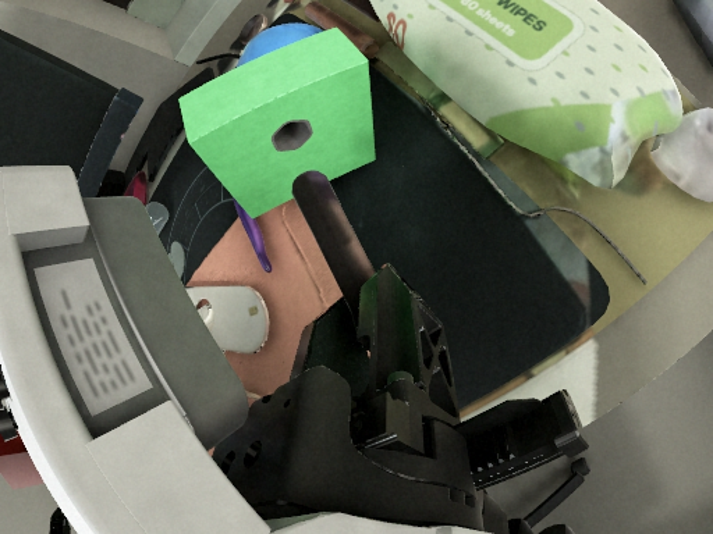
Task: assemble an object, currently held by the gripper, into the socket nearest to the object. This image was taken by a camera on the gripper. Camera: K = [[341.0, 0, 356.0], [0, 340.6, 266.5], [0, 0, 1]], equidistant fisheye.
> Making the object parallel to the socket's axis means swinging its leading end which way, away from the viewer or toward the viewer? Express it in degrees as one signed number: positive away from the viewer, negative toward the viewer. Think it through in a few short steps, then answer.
Leading end at (306, 180)
50 mm back along its center line: (348, 263)
If it were straight, that would be at (351, 267)
The difference has a component of 3.9 px toward the viewer
At about 0.73 px/mm, that's 3.9 / 0.73 = 5.3 mm
Its rear end leans asin(5.3 / 50) = 6° that way, so its leading end points away from the viewer
Final answer: -6

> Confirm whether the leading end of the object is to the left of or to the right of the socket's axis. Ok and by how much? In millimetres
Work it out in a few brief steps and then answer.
Leading end at (306, 180), socket at (292, 135)
Gap along the axis ≈ 30.5 mm
Pushed straight in, it lands at (285, 139)
Its miss has a component of 7.4 px to the left
Scale that way ≈ 1.88 px/mm
Offset = 7.4 / 1.88 = 3.9 mm
Final answer: left, 3.9 mm

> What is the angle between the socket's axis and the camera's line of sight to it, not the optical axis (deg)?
48°

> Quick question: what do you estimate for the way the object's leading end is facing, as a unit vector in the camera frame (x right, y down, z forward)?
[-0.42, -0.82, 0.40]

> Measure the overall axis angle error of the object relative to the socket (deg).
6°
